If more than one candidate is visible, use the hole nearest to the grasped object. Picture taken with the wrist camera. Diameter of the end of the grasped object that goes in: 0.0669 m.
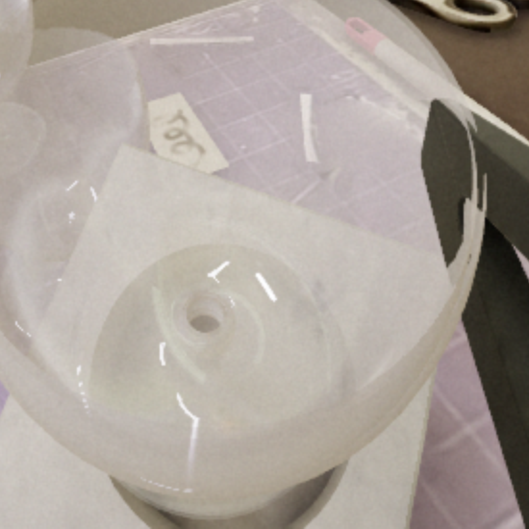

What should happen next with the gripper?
Tilt the grasped object's back end 5° left and 9° down in the image, pivoting on its leading end. Shift the grasped object 2.8 mm right and 6.7 mm down in the image. Then push it straight in.
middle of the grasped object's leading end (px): [204, 348]
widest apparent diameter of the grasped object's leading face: 303 px
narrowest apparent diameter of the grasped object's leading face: 271 px
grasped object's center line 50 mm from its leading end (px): [205, 274]
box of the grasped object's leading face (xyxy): [69, 217, 342, 519]
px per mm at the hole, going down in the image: 4.6
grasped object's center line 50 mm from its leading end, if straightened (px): [184, 318]
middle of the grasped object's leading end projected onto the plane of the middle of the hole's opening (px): [208, 353]
